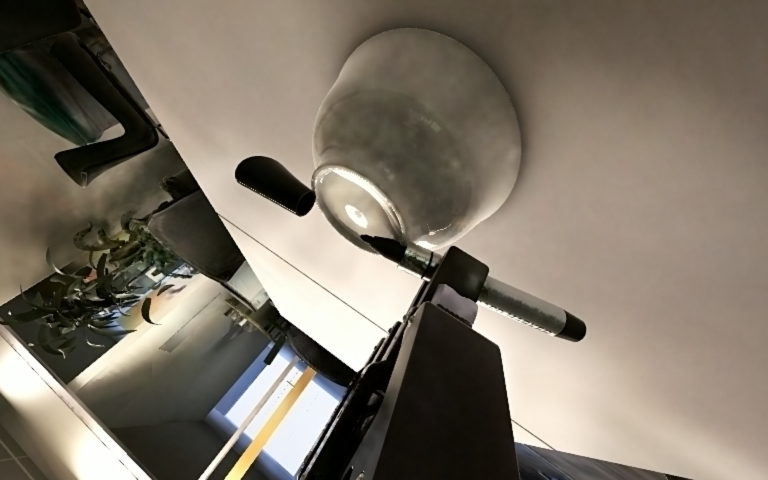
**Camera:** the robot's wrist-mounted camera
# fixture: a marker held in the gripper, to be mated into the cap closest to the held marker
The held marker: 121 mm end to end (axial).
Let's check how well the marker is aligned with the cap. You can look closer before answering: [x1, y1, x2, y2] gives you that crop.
[290, 130, 440, 280]
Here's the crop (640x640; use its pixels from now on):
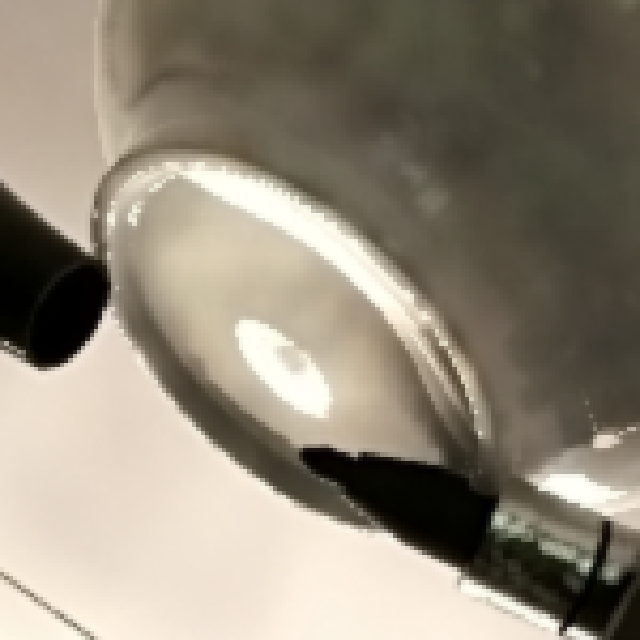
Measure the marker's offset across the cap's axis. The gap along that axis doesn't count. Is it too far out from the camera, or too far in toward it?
Too far out from the camera, 3.3 mm.
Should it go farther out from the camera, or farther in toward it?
Farther in toward the camera, 3.3 mm.
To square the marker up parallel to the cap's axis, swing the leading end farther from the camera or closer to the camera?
Farther
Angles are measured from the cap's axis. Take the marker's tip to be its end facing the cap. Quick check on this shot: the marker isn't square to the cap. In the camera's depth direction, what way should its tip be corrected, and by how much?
Away from the camera, 11°
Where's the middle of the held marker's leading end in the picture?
(299, 451)
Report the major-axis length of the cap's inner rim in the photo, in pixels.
109
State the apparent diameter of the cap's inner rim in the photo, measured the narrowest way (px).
57
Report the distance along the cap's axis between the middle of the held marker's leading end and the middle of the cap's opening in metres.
0.0332 m
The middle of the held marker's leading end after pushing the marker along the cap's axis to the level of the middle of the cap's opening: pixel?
(80, 321)
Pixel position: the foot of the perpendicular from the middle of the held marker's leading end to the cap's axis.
(292, 447)
